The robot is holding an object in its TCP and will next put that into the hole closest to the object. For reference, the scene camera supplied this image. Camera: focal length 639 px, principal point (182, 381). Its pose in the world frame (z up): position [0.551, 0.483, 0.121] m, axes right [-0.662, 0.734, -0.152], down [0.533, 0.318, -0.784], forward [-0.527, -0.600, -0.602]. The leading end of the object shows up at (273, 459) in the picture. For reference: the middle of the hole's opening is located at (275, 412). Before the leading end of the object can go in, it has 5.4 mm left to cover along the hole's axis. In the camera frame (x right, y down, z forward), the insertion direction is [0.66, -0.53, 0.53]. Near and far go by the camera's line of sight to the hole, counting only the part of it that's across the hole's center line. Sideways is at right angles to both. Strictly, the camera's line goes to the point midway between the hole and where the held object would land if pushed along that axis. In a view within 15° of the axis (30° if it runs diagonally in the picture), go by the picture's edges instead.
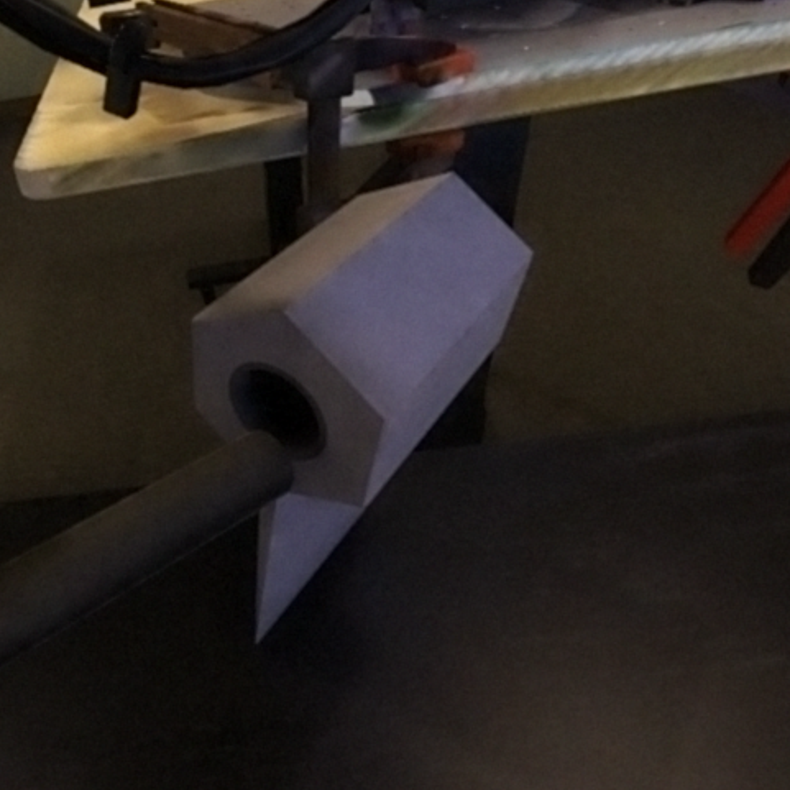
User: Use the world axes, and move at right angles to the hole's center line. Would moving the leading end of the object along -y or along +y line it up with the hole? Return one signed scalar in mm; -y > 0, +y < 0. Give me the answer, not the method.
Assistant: 3.4
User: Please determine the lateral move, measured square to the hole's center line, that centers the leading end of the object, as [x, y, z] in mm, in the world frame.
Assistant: [0.0, -3.4, 2.0]
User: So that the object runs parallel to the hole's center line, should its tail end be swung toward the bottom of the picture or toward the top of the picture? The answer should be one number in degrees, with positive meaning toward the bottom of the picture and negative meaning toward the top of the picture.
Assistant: 13
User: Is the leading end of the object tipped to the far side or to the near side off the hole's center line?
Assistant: near side
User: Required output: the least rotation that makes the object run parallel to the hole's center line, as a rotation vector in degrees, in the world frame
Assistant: [0, 5, 13]
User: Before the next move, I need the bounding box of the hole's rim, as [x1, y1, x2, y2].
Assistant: [235, 369, 319, 454]
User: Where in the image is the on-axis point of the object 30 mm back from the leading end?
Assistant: (51, 586)
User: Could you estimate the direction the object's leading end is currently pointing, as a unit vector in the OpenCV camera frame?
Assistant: [0.82, -0.38, 0.44]
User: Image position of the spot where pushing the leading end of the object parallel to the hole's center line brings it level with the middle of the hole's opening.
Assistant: (298, 434)
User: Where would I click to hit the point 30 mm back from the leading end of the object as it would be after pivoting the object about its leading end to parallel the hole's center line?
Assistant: (93, 643)
